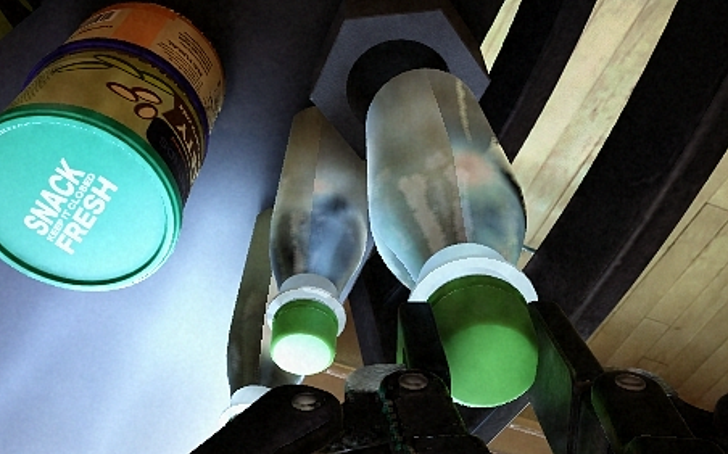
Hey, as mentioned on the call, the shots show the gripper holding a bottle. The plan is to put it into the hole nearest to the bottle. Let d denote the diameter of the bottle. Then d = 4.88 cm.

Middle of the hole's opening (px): (399, 90)
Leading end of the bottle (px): (423, 124)
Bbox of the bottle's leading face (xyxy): [366, 68, 480, 177]
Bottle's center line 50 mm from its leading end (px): (435, 169)
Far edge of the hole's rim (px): (404, 136)
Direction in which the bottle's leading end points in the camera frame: [0.02, -0.41, 0.91]
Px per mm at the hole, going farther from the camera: 1.9
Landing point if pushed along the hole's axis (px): (418, 86)

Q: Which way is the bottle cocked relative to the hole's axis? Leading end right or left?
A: Left

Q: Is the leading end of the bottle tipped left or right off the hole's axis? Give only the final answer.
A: Left

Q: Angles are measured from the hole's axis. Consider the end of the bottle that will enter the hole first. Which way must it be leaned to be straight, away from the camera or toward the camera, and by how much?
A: Toward the camera, 9°

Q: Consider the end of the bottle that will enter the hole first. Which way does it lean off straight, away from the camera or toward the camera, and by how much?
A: Away from the camera, 9°

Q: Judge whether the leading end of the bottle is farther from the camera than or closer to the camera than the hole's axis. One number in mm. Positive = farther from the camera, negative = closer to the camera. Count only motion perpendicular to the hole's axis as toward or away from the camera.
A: -1
